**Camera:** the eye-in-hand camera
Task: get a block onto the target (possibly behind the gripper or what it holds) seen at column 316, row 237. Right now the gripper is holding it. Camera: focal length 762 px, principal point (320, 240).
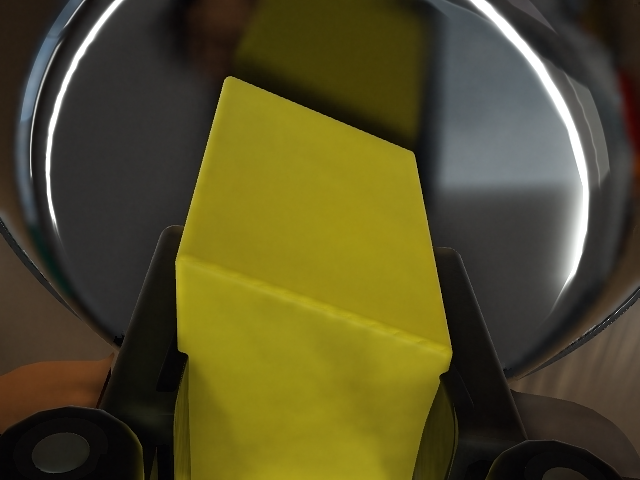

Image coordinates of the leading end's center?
(310, 231)
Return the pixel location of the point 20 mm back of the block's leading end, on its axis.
(308, 320)
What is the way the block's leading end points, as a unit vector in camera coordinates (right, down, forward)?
[0.01, -0.58, 0.82]
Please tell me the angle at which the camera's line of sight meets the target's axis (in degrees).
37
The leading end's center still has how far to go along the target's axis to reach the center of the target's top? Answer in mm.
3.8 mm
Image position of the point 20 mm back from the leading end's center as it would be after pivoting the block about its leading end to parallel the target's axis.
(297, 323)
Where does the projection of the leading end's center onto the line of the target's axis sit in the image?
(314, 252)
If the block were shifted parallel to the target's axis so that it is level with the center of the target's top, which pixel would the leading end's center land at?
(313, 217)
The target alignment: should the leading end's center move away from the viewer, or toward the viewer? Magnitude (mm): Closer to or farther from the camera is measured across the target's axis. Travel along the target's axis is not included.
3.9 mm away
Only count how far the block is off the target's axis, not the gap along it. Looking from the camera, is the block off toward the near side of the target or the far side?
Near side
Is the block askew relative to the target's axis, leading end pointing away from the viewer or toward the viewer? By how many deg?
2° away
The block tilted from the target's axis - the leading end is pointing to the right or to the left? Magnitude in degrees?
4° left
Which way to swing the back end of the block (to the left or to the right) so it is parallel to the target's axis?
left
